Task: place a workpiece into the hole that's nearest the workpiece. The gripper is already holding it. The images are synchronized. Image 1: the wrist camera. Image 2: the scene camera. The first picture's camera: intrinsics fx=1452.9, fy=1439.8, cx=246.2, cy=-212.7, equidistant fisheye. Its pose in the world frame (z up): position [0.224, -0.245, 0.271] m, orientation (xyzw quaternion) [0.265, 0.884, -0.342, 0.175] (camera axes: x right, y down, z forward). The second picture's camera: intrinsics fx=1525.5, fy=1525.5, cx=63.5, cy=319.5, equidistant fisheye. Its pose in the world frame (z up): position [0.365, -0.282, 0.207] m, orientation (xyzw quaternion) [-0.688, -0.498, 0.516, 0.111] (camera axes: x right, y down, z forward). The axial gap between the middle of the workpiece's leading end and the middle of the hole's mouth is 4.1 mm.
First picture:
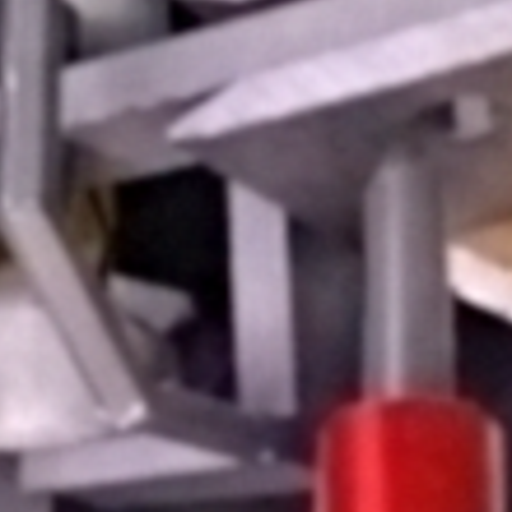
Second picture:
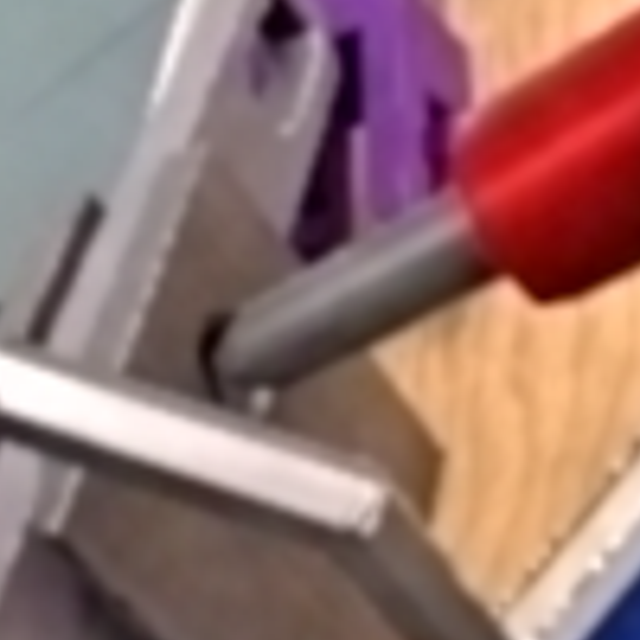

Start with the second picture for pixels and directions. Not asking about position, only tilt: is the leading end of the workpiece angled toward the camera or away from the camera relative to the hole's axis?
away
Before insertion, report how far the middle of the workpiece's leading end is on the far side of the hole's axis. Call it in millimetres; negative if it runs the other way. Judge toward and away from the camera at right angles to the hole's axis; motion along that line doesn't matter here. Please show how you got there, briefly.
The second picture: leading end at [231, 368], hole at [234, 367]
The first picture: leading end at [406, 151], hole at [460, 117]
Let g be the gap along the axis, d the offset away from the second picture's camera, and s the offset downward in the second picture
s ≈ 0.0 mm
In the second picture it looks -0.2 mm out along the axis: 0.84 g + 0.55 d = -0.2
In the first picture it looks -6.3 mm across the axis (right is positive): 0.94 d - 0.35 s = -6.3
Solving: g = 4.2 mm, d = -6.7 mm
Answer: -6.7
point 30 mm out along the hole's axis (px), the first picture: [490, 374]
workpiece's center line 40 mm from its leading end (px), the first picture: [409, 491]
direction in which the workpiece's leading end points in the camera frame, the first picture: [0.05, -0.67, 0.74]
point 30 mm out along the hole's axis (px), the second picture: [513, 289]
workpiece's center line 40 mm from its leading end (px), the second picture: [585, 174]
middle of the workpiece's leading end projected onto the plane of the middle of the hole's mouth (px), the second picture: [195, 378]
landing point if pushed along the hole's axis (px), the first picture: [402, 117]
